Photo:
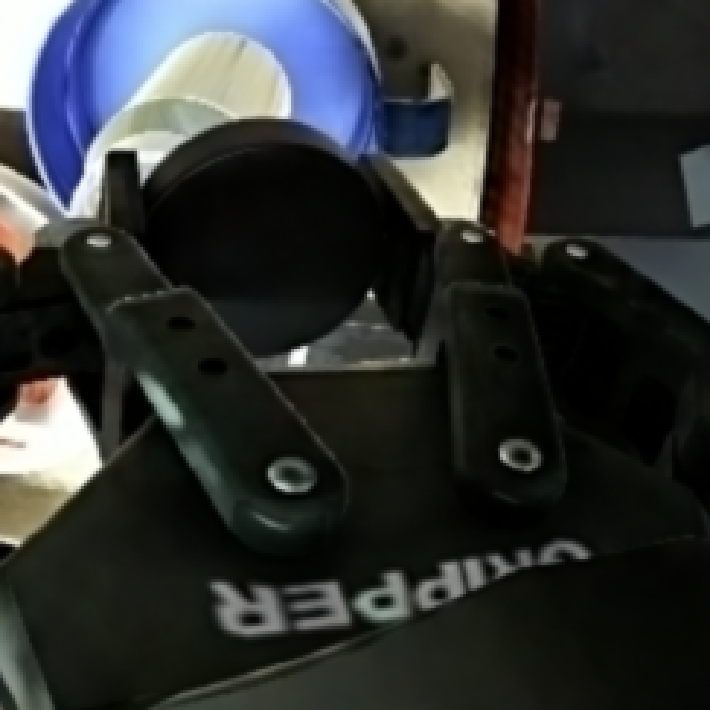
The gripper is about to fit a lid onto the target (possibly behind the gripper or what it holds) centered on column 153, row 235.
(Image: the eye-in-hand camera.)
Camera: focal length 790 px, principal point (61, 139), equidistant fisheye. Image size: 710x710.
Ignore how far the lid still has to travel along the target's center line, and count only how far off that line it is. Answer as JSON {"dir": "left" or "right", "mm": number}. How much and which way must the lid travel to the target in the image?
{"dir": "left", "mm": 19.2}
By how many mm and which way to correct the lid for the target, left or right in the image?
19.2 mm left
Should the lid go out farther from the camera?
Yes
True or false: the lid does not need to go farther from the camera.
False
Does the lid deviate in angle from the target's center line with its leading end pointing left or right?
Left
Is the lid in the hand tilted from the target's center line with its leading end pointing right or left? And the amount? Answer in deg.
17.3 deg left
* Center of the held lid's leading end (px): (252, 230)
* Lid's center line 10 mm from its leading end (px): (260, 258)
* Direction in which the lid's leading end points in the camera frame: [0.05, -0.42, 0.90]
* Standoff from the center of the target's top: 9.7 mm
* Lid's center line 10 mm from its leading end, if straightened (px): (245, 254)
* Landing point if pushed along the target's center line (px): (258, 210)
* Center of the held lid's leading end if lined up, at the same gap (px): (142, 256)
